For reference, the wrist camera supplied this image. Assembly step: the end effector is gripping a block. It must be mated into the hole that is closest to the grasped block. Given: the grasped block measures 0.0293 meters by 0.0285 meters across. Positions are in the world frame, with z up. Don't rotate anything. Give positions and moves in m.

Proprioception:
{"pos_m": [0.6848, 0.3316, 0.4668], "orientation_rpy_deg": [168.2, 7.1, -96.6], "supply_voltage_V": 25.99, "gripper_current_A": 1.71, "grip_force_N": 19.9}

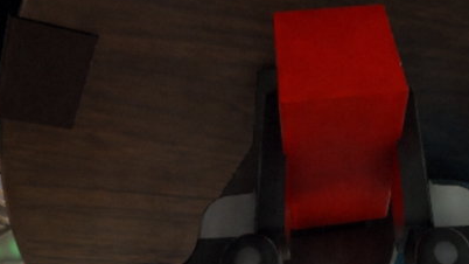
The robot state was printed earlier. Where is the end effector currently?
[0.6848, 0.3316, 0.4668]
